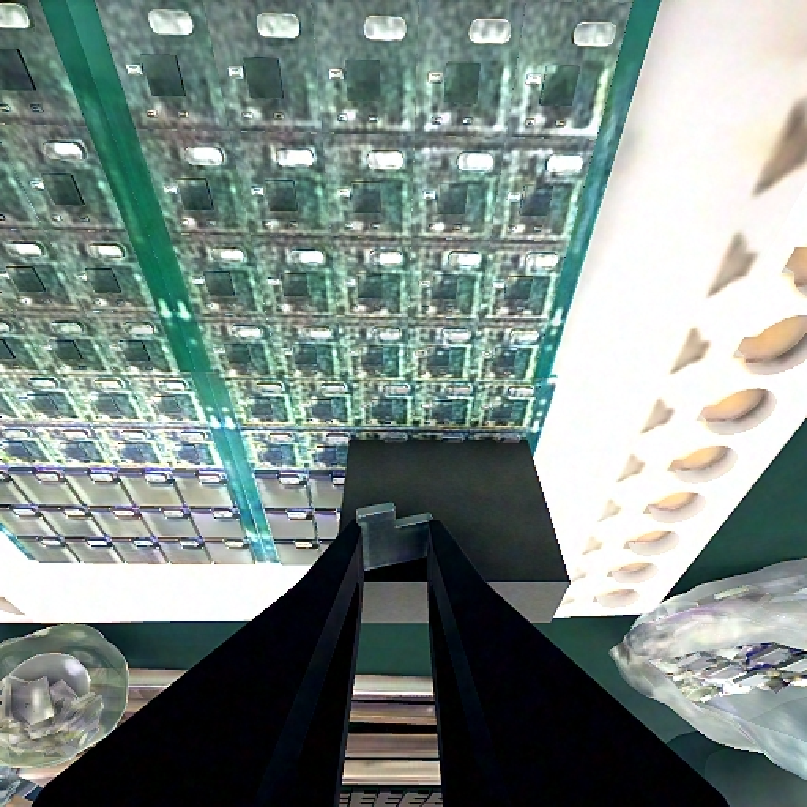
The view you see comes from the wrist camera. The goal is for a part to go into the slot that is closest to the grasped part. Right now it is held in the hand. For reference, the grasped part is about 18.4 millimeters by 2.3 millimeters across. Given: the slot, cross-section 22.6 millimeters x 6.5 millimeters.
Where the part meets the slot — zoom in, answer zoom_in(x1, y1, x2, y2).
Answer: zoom_in(300, 430, 490, 620)
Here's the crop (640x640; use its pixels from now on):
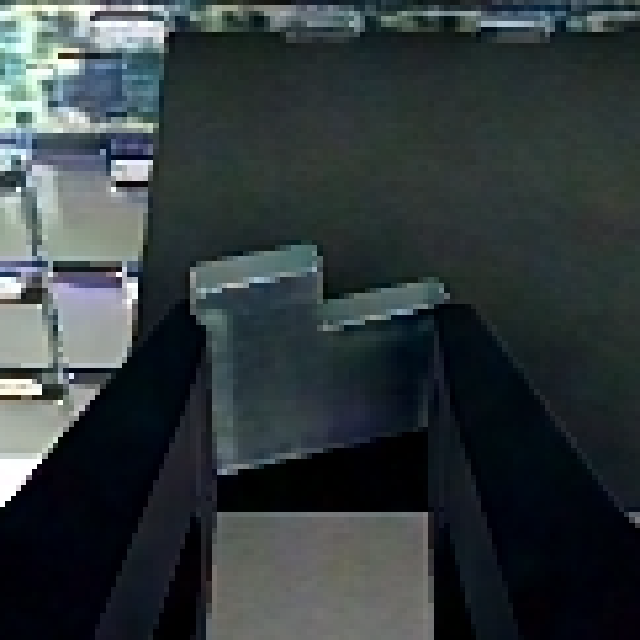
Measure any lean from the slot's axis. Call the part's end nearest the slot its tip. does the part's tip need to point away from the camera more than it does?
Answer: yes
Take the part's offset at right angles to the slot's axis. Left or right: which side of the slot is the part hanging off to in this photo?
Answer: left
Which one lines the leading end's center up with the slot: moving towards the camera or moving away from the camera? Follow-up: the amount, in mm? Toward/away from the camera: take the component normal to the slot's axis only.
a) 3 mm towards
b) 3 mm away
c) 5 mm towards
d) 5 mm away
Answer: b
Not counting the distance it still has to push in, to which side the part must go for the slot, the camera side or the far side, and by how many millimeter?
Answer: To the far side, 3 mm.
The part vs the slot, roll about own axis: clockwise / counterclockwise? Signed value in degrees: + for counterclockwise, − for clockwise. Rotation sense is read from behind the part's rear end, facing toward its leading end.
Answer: 14.7
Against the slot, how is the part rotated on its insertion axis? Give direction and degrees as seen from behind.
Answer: Anticlockwise 14.7°
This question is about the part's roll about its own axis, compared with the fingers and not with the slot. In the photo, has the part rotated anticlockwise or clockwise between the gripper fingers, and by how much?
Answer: It has rotated 15.4° anticlockwise between the fingers.
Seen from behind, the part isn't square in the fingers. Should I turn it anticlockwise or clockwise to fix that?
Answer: clockwise
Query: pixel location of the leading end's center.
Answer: (323, 440)
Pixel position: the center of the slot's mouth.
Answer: (370, 437)
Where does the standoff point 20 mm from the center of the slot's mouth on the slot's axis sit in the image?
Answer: (375, 288)
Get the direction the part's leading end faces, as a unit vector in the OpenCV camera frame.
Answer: [-0.01, 0.84, 0.55]
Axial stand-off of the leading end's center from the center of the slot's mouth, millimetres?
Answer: 4 mm
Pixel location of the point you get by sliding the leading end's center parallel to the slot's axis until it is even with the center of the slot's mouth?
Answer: (323, 465)
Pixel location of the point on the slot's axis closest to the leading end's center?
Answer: (371, 412)
